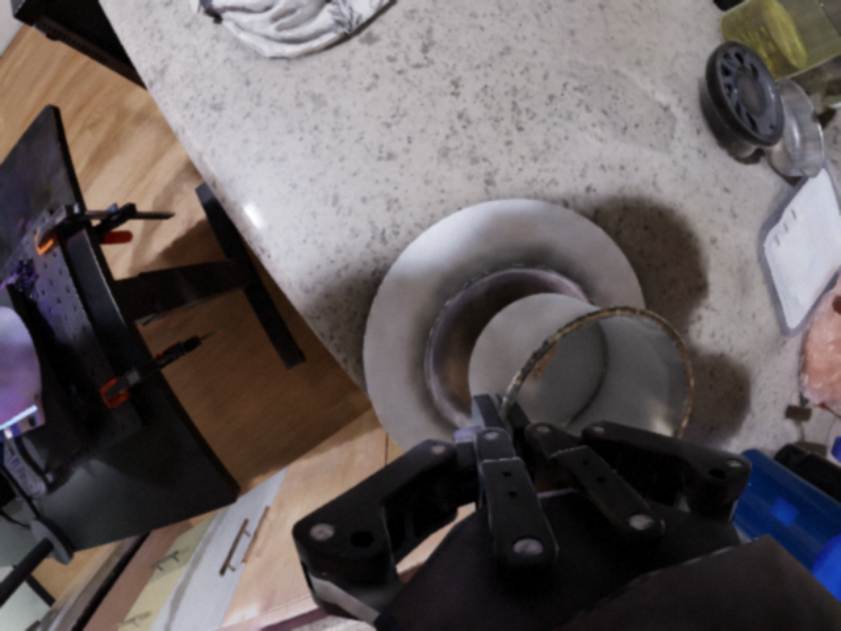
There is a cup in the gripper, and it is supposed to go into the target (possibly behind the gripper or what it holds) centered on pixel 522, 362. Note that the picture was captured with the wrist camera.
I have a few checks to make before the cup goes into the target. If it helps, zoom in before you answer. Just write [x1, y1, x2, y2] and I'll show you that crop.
[330, 160, 690, 520]
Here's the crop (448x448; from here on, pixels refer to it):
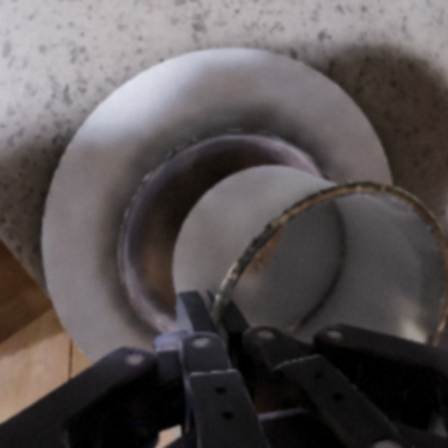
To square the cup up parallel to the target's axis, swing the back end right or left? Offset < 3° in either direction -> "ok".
ok
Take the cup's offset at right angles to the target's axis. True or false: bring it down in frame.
True
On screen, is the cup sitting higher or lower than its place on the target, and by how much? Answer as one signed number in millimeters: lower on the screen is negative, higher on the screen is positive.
+6 mm
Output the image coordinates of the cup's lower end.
(263, 259)
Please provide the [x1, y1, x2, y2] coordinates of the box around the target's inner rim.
[122, 133, 339, 353]
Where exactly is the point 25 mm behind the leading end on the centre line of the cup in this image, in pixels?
(284, 276)
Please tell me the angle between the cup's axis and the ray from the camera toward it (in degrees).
29
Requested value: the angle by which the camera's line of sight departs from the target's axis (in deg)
25
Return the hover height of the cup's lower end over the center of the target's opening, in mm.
32
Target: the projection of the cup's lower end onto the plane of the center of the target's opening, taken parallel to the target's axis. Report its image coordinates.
(243, 241)
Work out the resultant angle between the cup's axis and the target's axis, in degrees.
1
